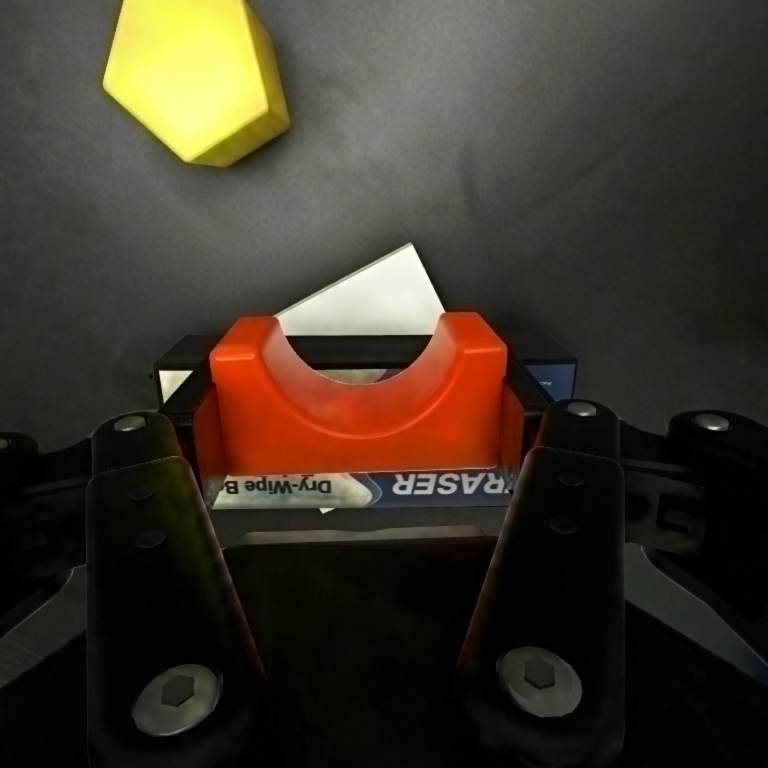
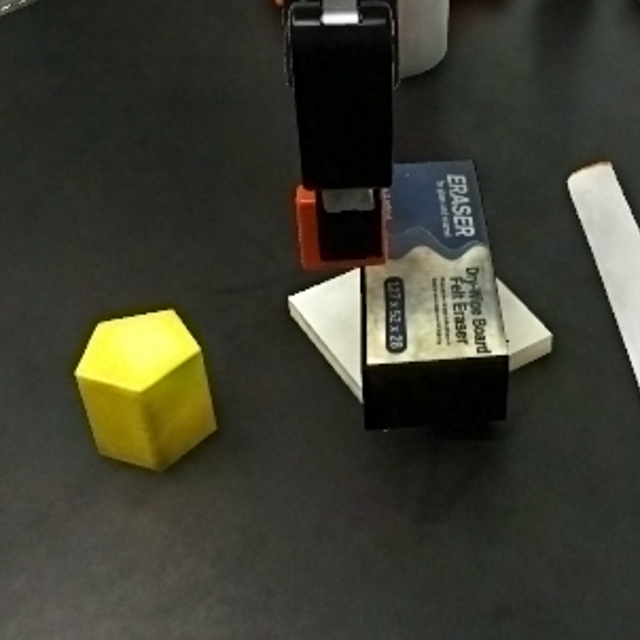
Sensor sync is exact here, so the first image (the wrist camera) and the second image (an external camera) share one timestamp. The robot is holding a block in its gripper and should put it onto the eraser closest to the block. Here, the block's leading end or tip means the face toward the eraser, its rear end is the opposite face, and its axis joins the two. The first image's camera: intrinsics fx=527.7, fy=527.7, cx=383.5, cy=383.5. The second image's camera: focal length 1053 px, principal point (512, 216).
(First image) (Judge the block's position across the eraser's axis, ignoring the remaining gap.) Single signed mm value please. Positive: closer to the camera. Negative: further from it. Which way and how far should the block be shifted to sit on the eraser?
-30.0
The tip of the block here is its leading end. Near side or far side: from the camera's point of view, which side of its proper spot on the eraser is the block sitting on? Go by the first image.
Near side
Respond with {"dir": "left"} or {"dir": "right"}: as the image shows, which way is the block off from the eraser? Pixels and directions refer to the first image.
{"dir": "left"}
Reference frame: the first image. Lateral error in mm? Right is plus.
-1.8 mm
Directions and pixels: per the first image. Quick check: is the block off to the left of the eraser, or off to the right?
It's off to the left.
